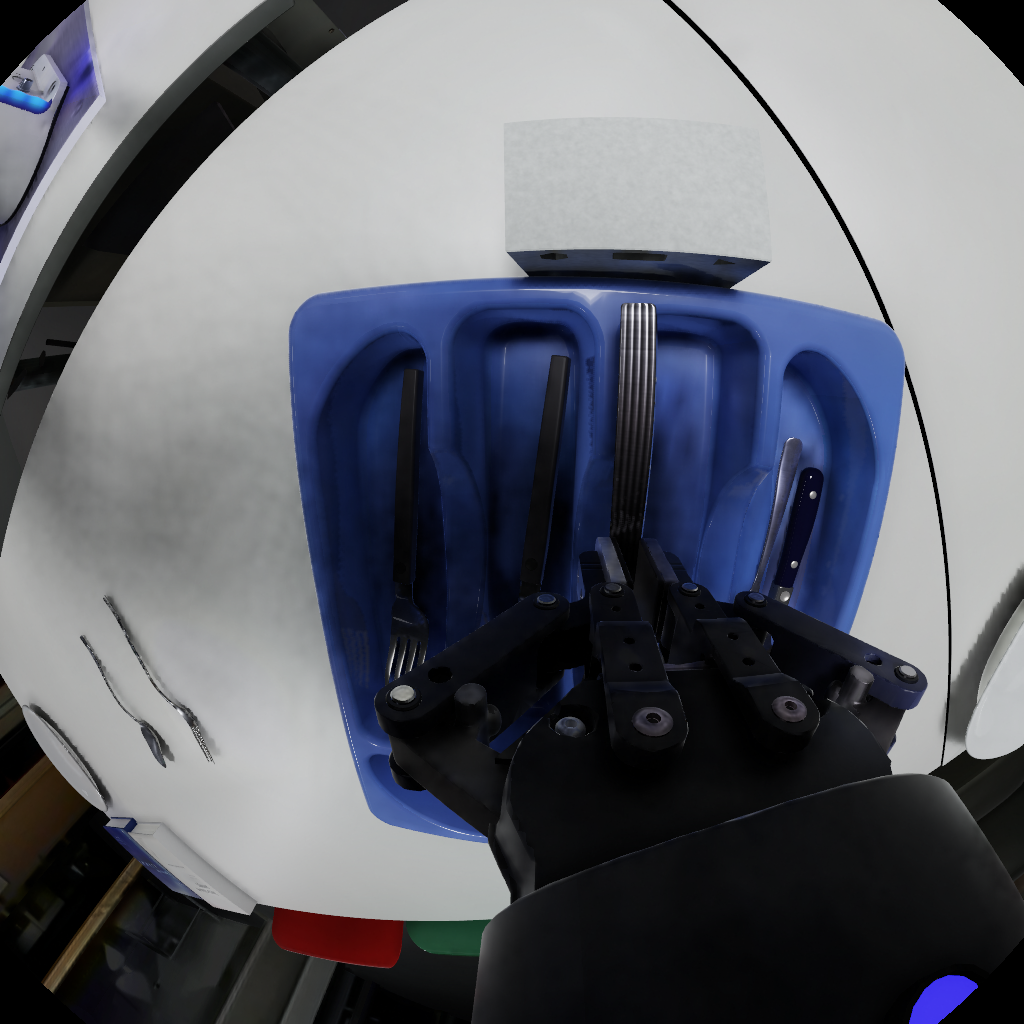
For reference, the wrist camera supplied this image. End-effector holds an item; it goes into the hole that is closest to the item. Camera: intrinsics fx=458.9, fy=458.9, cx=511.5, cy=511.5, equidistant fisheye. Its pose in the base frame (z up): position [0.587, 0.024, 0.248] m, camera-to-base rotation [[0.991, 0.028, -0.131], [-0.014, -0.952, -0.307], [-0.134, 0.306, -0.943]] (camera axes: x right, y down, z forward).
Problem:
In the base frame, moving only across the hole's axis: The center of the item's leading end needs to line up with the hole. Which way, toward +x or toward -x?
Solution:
+x
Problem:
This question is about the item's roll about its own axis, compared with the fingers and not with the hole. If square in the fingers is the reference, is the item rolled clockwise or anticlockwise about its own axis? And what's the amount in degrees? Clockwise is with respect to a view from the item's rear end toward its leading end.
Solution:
anticlockwise, 20 degrees
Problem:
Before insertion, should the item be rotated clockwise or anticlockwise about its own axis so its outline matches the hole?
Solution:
clockwise
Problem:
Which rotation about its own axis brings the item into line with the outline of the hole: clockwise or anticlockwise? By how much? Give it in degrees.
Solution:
clockwise, 11 degrees
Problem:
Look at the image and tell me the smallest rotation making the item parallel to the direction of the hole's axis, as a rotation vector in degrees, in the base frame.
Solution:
[-1, 0, 1]
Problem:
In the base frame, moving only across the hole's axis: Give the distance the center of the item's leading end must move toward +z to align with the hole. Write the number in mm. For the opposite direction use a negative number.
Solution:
-1.9
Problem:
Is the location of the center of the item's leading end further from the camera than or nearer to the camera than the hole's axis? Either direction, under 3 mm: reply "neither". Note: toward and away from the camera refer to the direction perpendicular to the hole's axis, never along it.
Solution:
neither
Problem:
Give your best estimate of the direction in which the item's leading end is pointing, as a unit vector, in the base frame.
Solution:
[0.02, 1.00, 0.02]
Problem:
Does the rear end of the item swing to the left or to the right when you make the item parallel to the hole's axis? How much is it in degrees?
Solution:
right, 1 degree
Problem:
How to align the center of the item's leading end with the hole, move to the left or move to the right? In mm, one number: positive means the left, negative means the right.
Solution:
-0.5
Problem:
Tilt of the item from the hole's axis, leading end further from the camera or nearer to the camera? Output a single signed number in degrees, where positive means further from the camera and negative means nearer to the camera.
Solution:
-1
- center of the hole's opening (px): (639, 256)
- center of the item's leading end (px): (639, 303)
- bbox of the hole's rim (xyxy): [612, 252, 667, 260]
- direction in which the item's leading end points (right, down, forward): [0.00, -0.95, -0.33]
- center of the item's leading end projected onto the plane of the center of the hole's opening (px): (638, 255)
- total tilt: 2 degrees
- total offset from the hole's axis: 2.0 mm
